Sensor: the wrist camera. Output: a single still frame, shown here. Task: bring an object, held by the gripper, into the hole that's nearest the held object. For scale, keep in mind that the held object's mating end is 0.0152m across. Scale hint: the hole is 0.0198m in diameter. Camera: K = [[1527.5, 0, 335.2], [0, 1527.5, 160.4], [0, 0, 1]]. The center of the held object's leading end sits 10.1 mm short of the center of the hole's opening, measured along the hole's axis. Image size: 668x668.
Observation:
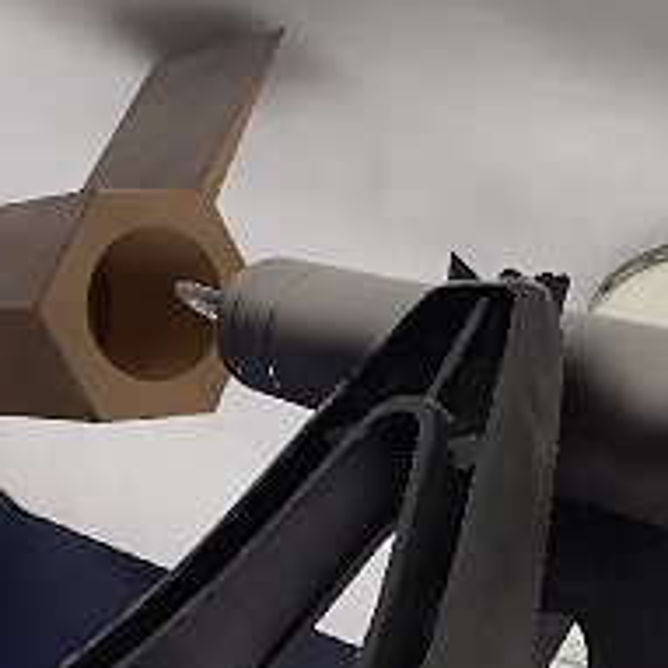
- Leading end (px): (198, 305)
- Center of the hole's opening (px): (157, 303)
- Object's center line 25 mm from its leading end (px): (310, 332)
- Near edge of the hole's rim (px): (86, 306)
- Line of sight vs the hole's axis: 30°
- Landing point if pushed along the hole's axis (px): (156, 306)
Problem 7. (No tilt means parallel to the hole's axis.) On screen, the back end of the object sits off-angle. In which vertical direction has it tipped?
Down
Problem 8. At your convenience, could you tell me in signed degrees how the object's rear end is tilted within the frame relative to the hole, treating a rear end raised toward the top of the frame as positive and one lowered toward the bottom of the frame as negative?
-8°
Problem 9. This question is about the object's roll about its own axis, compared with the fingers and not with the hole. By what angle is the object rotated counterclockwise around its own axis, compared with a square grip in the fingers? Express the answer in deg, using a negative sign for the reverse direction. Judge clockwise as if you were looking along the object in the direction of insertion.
2
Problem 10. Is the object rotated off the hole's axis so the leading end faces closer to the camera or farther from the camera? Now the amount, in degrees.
3° farther
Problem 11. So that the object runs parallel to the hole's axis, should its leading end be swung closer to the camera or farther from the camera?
Closer
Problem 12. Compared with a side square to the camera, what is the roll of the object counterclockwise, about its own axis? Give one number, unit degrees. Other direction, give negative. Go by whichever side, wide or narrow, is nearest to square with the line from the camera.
-15
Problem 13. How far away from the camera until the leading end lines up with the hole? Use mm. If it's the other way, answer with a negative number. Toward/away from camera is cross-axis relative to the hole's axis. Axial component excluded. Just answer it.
0.1
